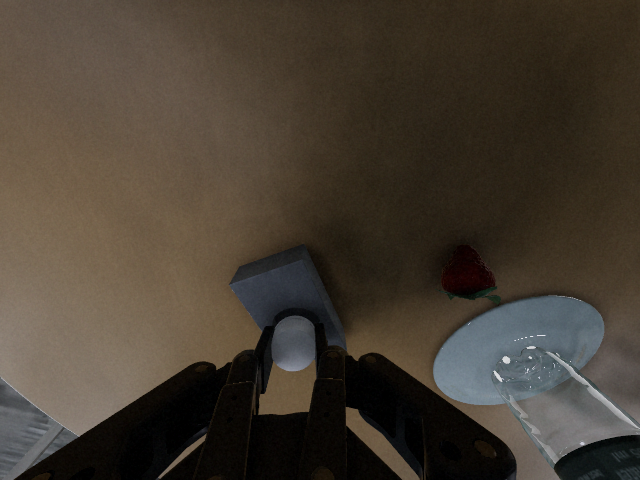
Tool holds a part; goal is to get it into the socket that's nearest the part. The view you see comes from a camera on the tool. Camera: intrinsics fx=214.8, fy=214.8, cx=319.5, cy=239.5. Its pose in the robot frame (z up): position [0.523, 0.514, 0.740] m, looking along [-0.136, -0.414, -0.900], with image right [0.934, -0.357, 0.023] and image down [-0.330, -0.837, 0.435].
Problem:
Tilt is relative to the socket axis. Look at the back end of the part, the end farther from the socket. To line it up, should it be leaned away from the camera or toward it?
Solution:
Away

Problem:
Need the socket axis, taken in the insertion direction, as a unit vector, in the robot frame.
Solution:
[0.00, 0.00, -1.00]

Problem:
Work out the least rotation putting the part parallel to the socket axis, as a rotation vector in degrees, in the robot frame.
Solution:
[18, -9, 0]

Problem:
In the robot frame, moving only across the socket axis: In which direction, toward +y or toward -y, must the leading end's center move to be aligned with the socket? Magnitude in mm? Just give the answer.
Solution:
+y, 2.8 mm

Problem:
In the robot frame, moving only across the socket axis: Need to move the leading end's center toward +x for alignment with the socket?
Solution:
yes

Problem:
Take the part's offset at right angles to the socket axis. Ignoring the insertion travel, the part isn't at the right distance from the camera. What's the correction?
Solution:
Bring it closer to the camera.

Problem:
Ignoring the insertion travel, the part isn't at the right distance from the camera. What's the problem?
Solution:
It's too far from the camera.

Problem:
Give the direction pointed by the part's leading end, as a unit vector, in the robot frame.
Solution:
[-0.15, -0.30, -0.94]

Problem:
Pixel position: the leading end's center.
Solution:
(295, 336)

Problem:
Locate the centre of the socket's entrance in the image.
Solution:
(296, 326)

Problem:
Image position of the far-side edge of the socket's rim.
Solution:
(295, 343)

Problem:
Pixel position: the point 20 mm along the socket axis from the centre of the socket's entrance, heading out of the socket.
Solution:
(294, 350)

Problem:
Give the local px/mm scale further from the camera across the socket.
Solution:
1.0

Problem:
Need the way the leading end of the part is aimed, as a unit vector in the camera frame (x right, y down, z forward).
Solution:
[-0.05, -0.11, 0.99]

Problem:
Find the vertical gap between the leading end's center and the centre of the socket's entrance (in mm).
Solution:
5.7 mm

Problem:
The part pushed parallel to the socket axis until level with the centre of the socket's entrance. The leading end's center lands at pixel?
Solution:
(295, 329)
